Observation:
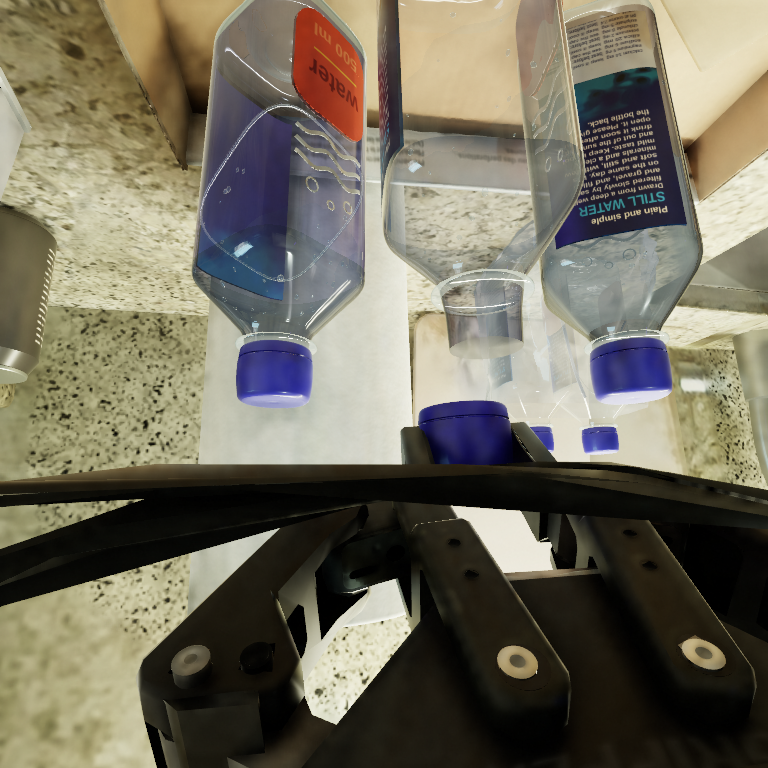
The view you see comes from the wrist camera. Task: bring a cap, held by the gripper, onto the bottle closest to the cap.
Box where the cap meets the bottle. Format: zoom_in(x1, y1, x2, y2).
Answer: zoom_in(360, 280, 560, 480)
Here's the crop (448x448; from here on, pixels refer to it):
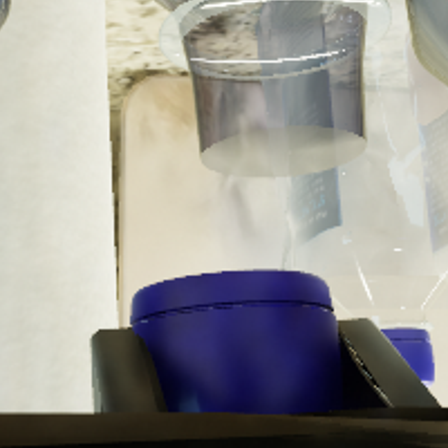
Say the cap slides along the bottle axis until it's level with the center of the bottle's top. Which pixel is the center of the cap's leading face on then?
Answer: [221, 183]
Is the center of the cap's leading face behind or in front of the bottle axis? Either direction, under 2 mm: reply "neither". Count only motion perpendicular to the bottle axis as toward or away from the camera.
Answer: Behind
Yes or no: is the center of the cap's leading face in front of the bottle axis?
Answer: No
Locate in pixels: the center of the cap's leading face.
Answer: [228, 289]
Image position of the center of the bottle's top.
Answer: [282, 154]
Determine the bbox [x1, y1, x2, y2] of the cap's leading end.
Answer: [130, 268, 328, 307]
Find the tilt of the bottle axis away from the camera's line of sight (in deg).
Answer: 72 degrees
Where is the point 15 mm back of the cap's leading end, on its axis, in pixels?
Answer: [236, 390]
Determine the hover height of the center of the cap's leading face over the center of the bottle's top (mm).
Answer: 17 mm
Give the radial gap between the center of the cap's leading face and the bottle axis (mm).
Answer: 15 mm
